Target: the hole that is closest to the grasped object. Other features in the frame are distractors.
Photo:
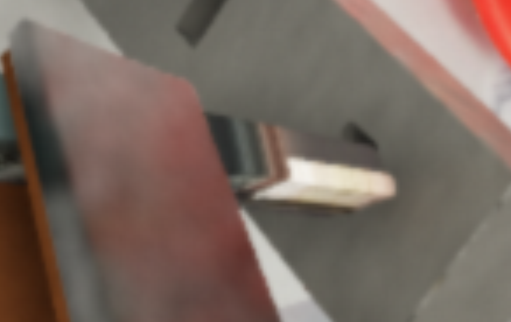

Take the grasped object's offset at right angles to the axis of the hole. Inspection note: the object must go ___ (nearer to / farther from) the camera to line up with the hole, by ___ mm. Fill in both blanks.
Farther from, 8.3 mm
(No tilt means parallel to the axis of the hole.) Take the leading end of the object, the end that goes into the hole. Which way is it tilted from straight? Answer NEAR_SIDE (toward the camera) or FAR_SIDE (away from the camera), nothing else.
FAR_SIDE
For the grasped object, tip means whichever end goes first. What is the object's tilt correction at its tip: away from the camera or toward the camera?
The tip needs 8° toward the camera.
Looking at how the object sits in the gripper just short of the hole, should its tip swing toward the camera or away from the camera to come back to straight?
Its tip should swing 8° toward the camera.
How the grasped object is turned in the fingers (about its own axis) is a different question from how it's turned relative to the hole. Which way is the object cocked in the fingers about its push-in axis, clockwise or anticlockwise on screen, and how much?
clockwise, 15°
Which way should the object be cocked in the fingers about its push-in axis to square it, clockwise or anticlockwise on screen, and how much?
anticlockwise, 15°
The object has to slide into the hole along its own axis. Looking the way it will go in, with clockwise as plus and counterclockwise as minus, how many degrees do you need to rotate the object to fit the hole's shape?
-33°
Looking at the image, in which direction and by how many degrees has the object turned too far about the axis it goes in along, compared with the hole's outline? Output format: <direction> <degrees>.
clockwise 33
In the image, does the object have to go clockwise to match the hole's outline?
No.
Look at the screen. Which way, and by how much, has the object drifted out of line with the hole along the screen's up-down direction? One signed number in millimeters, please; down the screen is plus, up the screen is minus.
+2.2 mm
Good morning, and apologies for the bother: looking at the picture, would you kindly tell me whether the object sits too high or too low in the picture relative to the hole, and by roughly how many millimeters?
Too low, by 2.2 mm
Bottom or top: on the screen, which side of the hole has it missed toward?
bottom
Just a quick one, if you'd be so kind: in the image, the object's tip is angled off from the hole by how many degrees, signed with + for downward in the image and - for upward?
-7°
